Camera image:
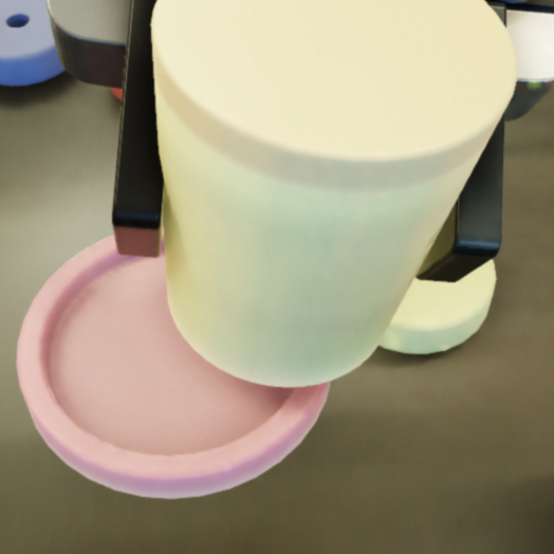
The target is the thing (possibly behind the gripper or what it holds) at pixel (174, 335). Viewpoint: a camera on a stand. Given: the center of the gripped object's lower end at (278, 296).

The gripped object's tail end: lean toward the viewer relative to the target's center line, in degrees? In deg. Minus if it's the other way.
0
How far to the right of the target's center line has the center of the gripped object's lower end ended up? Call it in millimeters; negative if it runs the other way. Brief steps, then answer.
Bottom at (278, 296), target at (174, 335)
Gap along the axis ≈ 4.3 mm
Pushed straight in, it lands at (277, 312)
Its miss has a component of 104.9 px to the right
Scale that way ≈ 5.84 px/mm
Offset = 104.9 / 5.84 = 18.0 mm
Final answer: +18.0
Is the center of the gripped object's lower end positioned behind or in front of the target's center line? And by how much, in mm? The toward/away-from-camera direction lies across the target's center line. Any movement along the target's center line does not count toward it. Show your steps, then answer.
Bottom at (278, 296), target at (174, 335)
Gap along the axis ≈ 4.3 mm
Pushed straight in, it lands at (277, 312)
Its miss has a component of 16.9 px away from the viewer
Scale that way ≈ 4.64 px/mm
Offset = 16.9 / 4.64 = 3.6 mm
Final answer: 3.6 mm behind
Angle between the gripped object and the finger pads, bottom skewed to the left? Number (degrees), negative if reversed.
0
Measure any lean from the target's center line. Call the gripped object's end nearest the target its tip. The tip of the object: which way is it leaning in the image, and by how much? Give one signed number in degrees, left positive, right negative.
8°
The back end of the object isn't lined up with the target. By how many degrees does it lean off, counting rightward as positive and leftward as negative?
+8°
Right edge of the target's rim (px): (309, 327)
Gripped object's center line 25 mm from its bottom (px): (301, 189)
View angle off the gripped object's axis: 40°
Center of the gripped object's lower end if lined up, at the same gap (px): (172, 320)
